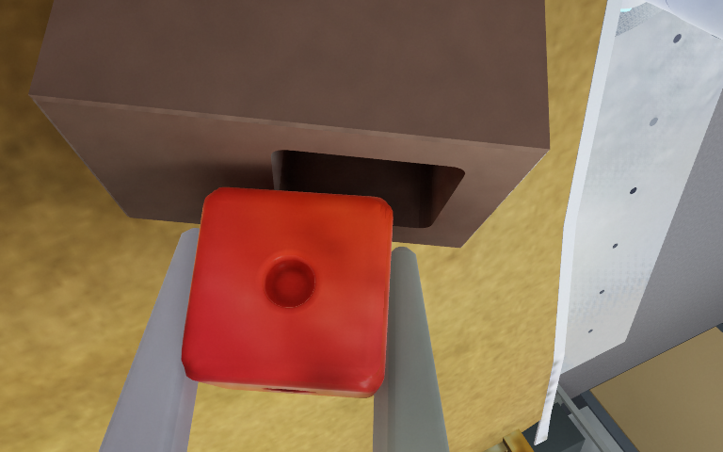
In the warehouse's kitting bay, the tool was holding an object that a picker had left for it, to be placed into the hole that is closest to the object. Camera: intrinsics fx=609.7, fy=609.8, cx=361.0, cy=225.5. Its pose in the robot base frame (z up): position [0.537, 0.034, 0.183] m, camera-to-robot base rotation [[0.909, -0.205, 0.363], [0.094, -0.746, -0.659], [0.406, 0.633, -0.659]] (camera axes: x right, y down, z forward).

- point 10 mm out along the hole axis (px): (357, 242)
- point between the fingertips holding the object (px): (300, 257)

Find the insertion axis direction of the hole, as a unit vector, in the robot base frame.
[0.37, 0.50, -0.78]

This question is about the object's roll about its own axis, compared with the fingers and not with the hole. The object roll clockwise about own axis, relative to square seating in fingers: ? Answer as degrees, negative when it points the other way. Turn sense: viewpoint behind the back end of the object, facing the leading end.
-7

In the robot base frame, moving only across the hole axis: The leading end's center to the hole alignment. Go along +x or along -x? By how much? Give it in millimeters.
8.7 mm +x

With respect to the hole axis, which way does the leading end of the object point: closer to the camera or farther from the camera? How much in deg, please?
1 degree closer
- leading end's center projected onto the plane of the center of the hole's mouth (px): (308, 197)

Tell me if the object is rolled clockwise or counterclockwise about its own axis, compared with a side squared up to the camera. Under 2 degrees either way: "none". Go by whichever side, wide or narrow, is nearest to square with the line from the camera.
counterclockwise
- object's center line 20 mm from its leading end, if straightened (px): (296, 315)
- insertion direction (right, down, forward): [0.07, -0.95, 0.32]
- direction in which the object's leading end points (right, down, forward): [0.07, -0.95, 0.31]

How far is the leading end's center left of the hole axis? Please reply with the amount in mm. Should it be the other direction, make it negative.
10.5

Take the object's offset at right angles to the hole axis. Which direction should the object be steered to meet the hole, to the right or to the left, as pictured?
It should be steered to the right.
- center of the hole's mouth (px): (361, 194)
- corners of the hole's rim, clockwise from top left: (270, 148), (469, 168), (429, 229), (276, 215)

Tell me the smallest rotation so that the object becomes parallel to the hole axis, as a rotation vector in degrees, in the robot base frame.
[-1, 0, 0]
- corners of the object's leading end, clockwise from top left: (205, 181), (392, 193), (384, 245), (239, 235)

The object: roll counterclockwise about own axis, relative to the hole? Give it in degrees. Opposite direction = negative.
5

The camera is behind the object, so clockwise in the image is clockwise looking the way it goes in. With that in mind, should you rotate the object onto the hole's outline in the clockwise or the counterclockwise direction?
Rotate it in the clockwise direction.

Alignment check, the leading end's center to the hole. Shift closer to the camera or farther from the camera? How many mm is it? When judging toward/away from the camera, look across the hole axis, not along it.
3.9 mm closer

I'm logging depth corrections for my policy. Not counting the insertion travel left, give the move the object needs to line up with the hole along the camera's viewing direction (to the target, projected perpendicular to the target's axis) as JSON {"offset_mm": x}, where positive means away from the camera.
{"offset_mm": -3.9}
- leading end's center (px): (306, 217)
